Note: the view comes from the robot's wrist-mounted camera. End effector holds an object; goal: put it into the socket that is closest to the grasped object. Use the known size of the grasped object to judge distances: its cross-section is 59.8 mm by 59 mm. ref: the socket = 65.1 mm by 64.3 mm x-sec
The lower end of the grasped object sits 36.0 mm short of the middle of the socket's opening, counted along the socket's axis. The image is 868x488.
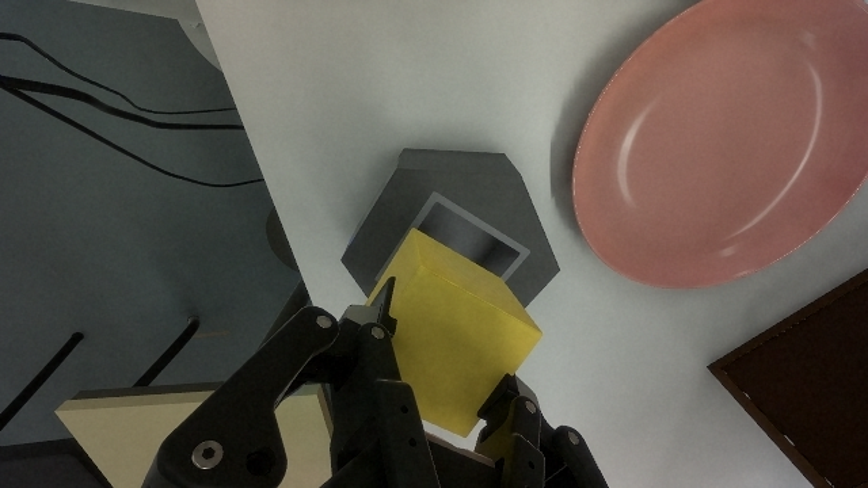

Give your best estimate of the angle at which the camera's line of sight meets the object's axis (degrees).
25

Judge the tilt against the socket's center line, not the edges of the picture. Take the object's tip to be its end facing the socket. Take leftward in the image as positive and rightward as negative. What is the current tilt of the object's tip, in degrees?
6°

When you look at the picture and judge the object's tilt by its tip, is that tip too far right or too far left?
The tip is too far left.

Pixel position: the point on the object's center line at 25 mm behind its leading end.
(435, 317)

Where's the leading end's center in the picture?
(430, 296)

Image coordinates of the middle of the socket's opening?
(451, 265)

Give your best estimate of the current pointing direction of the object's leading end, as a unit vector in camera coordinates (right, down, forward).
[-0.10, -0.28, 0.95]

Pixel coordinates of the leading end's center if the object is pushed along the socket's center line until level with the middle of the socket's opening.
(431, 265)

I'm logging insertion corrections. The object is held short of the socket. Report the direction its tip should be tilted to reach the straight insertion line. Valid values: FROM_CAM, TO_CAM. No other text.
TO_CAM

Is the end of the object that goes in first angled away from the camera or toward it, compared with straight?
away

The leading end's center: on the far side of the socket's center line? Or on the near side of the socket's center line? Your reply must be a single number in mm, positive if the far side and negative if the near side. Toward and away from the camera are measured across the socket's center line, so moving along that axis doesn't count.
-1
